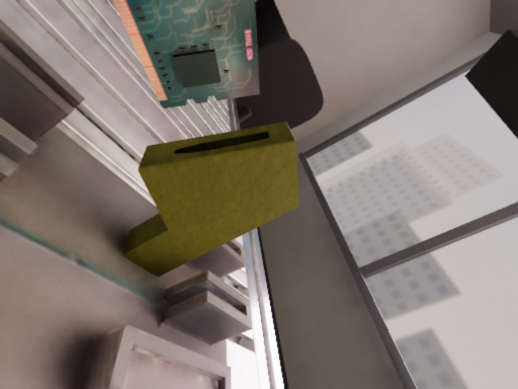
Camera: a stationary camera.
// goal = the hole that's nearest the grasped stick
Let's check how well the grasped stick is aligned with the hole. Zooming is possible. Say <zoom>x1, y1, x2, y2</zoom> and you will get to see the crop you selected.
<zoom>130, 0, 340, 210</zoom>
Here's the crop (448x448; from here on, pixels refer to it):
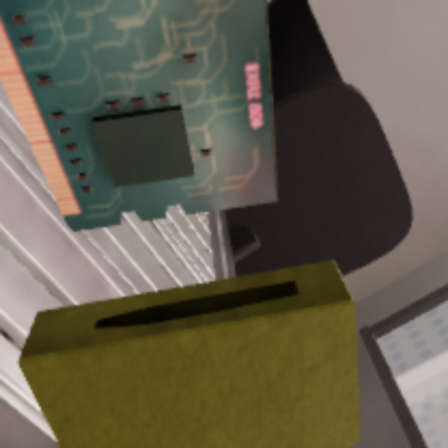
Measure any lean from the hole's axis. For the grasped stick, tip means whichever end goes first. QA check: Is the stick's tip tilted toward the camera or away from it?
The tip is tilted 19° away from the camera.
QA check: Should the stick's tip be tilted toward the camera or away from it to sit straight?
The tip should be tilted 19° toward the camera.
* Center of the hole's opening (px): [197, 306]
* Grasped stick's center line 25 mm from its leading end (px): [128, 28]
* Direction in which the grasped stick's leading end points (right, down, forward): [0.05, 0.51, 0.86]
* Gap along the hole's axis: 15.1 mm
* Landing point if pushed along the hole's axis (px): [196, 304]
